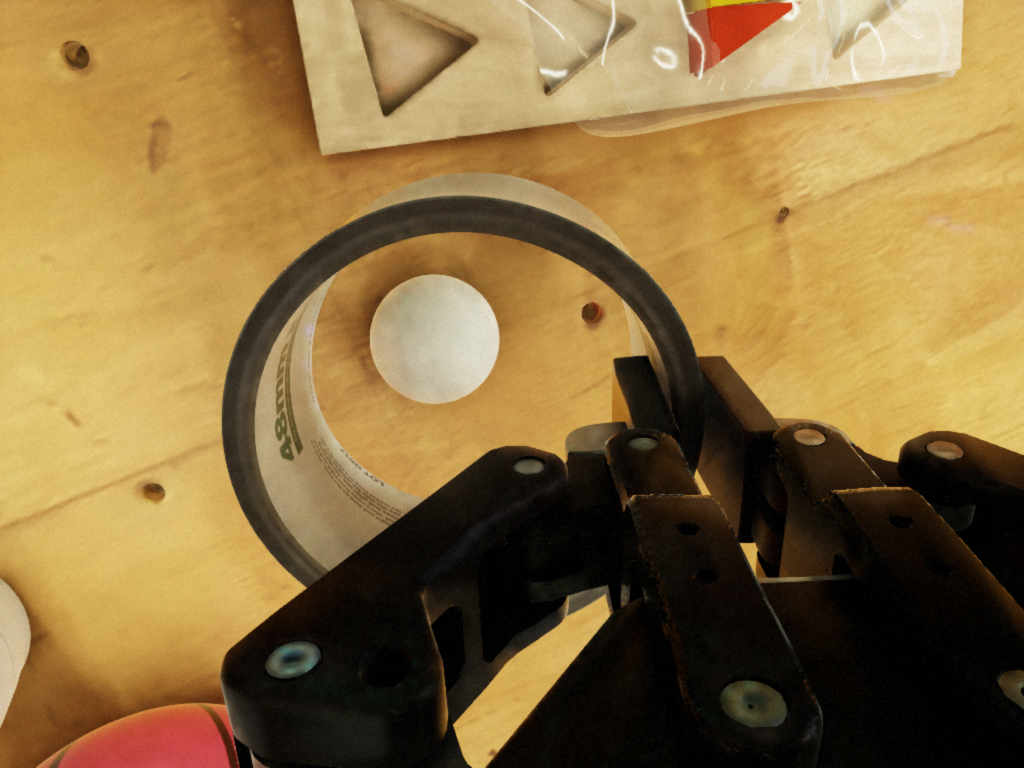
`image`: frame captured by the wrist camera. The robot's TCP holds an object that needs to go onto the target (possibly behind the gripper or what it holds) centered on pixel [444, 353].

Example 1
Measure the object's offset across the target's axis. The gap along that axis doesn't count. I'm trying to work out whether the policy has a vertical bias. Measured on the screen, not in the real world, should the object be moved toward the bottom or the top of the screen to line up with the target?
Bottom
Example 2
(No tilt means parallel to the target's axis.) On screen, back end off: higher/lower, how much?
Lower, 3°
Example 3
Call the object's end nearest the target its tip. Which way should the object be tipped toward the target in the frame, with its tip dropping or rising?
dropping
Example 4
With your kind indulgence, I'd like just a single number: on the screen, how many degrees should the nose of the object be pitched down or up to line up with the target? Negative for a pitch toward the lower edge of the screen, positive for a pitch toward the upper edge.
-3°
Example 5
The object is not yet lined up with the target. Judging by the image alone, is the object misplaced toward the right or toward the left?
Toward the right
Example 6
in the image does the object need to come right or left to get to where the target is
left
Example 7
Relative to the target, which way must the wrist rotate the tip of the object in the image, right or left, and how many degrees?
Left, 13 degrees
